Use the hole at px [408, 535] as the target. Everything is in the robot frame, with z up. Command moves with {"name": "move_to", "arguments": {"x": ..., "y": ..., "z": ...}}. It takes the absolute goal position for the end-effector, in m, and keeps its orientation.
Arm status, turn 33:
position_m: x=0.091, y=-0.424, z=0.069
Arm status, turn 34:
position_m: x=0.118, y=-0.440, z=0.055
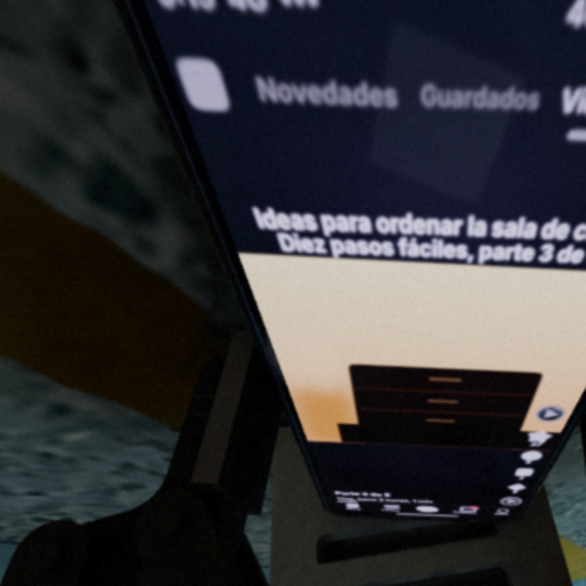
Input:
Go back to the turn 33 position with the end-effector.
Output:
{"name": "move_to", "arguments": {"x": 0.091, "y": -0.424, "z": 0.069}}
